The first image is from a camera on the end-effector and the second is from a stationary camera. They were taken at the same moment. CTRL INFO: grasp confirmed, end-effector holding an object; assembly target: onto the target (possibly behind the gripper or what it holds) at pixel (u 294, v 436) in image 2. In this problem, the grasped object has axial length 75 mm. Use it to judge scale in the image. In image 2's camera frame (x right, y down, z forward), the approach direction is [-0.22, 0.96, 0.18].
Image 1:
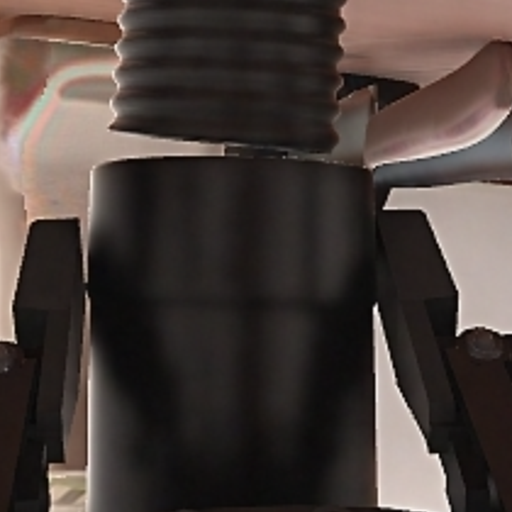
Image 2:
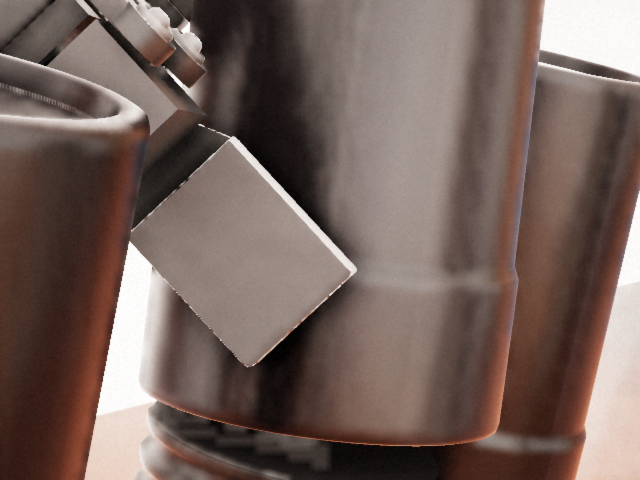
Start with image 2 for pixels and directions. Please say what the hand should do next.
Tilt the object's back end 5.6 deg right and 4.8 deg toward the camera, pivoting on its leading end. Shift the object 1.9 mm left and 1.9 mm toward the camera. Then slide it straight on.
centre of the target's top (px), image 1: (219, 143)
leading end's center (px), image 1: (230, 169)
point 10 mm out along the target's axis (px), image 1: (214, 210)
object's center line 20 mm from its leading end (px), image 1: (230, 307)
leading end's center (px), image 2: (318, 405)
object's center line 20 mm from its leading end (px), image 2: (339, 240)
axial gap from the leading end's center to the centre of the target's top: 3.8 mm
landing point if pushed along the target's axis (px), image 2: (311, 435)
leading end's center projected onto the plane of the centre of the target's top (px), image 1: (232, 145)
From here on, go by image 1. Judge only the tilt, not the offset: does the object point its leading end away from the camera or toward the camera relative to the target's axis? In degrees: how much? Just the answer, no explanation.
5.9 deg away
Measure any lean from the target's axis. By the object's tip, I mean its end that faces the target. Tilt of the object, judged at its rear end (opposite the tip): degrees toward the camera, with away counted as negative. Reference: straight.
5.9°
